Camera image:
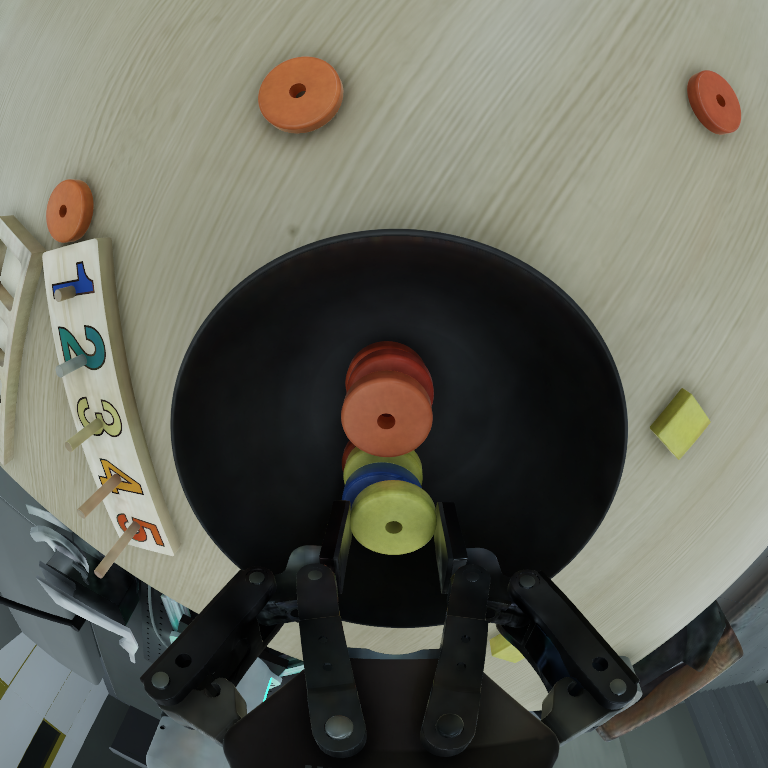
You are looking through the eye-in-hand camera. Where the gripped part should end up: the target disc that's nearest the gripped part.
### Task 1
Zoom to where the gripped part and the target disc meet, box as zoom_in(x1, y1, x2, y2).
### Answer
zoom_in(280, 390, 480, 590)
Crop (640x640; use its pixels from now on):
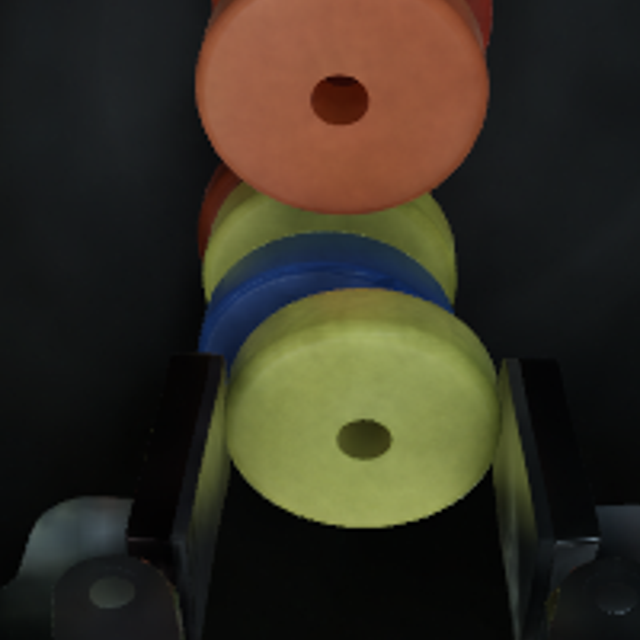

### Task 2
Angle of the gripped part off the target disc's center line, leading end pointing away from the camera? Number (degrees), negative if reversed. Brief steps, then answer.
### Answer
If it were straight, the gripped part would be seen about 40° from end-on
It's seen about 40° from end-on
Its tail end leans 40 - 40 = 0°
So: 0

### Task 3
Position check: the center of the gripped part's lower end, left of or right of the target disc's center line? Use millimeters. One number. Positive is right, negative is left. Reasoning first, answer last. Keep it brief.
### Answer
Leading end at [363, 390], target disc at [326, 374]
Gap along the axis ≈ 5.0 mm
Pushed straight on, it lands at [364, 367]
Its miss has a component of 37.3 px right
Scale that way ≈ 7.06 px/mm
Offset = 37.3 / 7.06 = 5.3 mm
So: 5.3

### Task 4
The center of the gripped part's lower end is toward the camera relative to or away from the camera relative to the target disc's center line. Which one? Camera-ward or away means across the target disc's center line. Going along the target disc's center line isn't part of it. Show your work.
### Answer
Leading end at [363, 390], target disc at [326, 374]
Gap along the axis ≈ 5.0 mm
Pushed straight on, it lands at [364, 367]
Its miss has a component of 9.8 px toward the camera
Scale that way ≈ 5.36 px/mm
Offset = 9.8 / 5.36 = 1.8 mm
So: toward
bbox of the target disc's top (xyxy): [196, 269, 456, 466]
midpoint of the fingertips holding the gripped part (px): [363, 397]
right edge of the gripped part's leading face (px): [495, 395]
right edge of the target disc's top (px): [457, 383]
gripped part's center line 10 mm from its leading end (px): [362, 437]
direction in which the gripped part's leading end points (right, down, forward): [0.03, -0.35, 0.94]
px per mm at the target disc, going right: 7.0
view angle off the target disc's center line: 40°
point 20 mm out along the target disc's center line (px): [317, 470]
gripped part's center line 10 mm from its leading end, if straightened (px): [360, 438]
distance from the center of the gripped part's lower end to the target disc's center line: 5.6 mm
